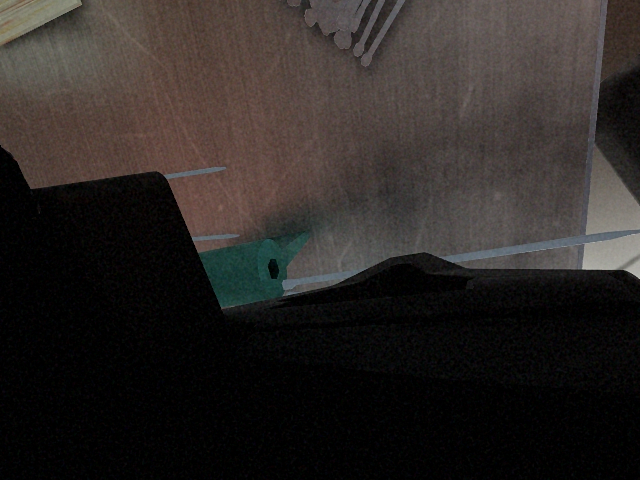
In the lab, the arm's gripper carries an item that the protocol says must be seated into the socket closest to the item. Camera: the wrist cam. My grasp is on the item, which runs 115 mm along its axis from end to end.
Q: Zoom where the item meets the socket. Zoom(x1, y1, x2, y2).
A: zoom(250, 230, 360, 340)
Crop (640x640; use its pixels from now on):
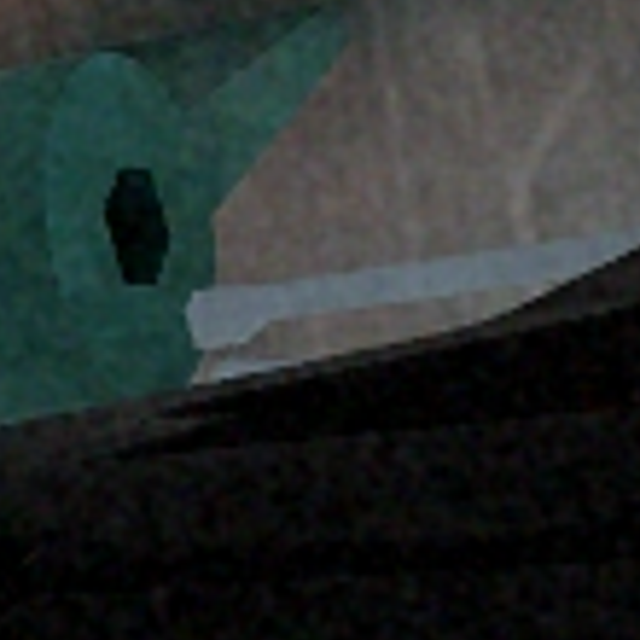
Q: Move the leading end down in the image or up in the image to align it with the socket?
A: up
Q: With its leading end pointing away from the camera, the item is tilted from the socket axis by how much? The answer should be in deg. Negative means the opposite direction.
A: 6
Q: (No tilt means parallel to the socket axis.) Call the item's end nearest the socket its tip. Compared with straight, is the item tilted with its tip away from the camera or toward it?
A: It's tilted with its tip away from the camera.
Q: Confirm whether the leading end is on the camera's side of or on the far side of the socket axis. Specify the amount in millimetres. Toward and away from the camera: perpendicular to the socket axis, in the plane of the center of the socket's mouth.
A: 0.4 mm to the camera's side
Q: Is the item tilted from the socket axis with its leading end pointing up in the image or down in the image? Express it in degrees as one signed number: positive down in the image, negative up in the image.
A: 0
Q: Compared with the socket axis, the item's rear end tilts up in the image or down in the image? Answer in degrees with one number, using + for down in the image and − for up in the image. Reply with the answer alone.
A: 0
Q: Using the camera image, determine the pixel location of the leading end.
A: (189, 321)
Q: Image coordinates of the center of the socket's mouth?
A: (138, 226)
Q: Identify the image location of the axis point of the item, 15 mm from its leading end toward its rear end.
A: (372, 294)
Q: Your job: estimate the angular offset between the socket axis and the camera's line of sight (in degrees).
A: 63
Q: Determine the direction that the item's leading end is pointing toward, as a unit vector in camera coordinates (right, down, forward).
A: [-0.90, 0.18, 0.40]
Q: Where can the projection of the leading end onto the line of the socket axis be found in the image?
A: (176, 219)
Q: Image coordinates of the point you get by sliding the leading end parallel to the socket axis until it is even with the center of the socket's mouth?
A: (150, 327)
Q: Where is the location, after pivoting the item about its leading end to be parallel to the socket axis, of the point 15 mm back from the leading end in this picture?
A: (381, 292)
